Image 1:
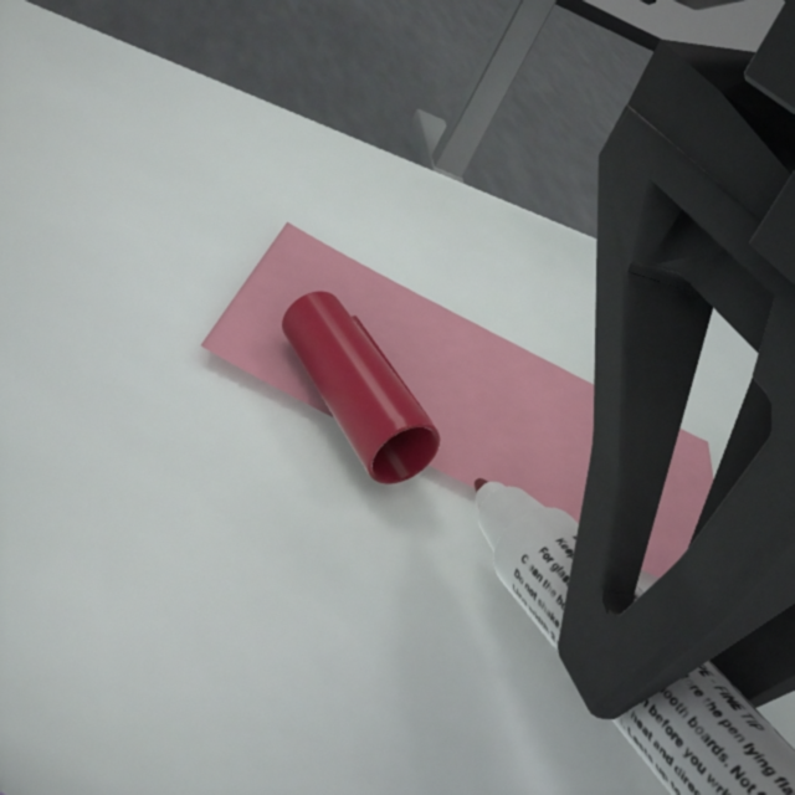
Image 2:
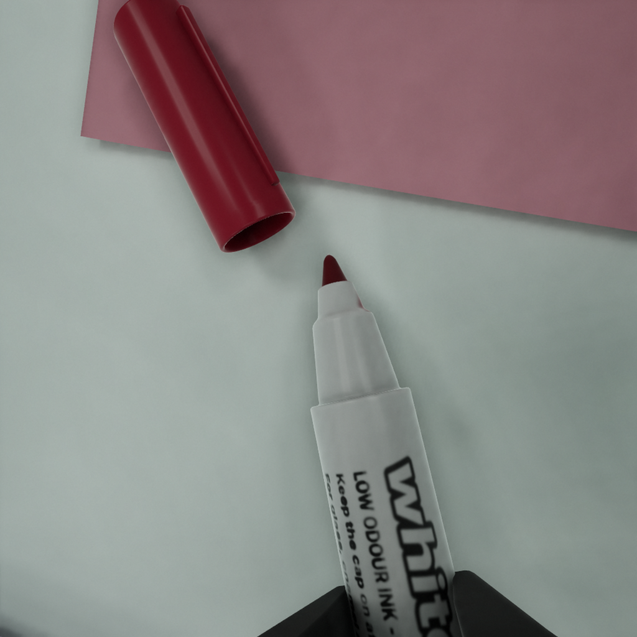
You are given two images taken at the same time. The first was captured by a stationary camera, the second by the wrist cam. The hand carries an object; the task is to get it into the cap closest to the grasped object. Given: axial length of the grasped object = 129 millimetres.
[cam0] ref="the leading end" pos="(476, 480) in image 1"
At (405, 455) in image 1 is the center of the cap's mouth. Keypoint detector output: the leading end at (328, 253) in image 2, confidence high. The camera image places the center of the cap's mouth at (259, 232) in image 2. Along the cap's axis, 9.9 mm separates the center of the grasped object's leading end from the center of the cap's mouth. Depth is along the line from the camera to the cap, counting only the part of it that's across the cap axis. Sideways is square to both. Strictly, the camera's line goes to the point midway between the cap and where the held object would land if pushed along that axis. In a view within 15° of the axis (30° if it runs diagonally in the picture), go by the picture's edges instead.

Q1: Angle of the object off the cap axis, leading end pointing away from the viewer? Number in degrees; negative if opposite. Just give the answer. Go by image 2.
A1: +12

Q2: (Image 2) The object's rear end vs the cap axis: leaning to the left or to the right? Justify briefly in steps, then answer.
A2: Leading end at (328, 253)
50 mm back along its center line: (395, 562)
If it were straight, that would be at (462, 509)
The difference has a component of 81.7 px to the left
At about 6.18 px/mm, that's 81.7 / 6.18 = 13.2 mm
Its rear end leans asin(13.2 / 50) = 15° that way, so its leading end points to the right
=> left

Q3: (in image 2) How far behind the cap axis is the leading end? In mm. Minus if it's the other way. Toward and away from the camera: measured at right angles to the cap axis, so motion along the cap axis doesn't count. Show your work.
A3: Image 2: leading end at (328, 253), cap at (259, 232)
Image 1: leading end at (476, 480), cap at (405, 455)
Let g be the gap along the axis, d the offset away from image 2's camera, and s the offset to the right in image 2
s ≈ 9.2 mm
In image 2 it looks 8.4 mm out along the axis: 0.97 g + 0.24 d - 0.01 s = 8.4
In image 1 it looks 8.5 mm across the axis (right is positive): -0.88 d + 0.48 s = 8.5
Solving: g = 9.9 mm, d = -4.6 mm
=> -4.6

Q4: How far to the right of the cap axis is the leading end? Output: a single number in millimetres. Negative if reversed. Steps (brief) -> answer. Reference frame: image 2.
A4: Leading end at (328, 253), cap at (259, 232)
Gap along the axis ≈ 9.9 mm
Pushed straight in, it lands at (301, 202)
Its miss has a component of 51.4 px to the right
Scale that way ≈ 5.58 px/mm
Offset = 51.4 / 5.58 = 9.2 mm
=> +9.2
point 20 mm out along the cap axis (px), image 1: (455, 529)
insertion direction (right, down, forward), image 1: [-0.45, -0.64, 0.62]
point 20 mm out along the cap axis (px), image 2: (309, 328)
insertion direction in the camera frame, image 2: [-0.46, -0.89, 0.01]
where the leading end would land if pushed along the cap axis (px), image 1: (451, 445)
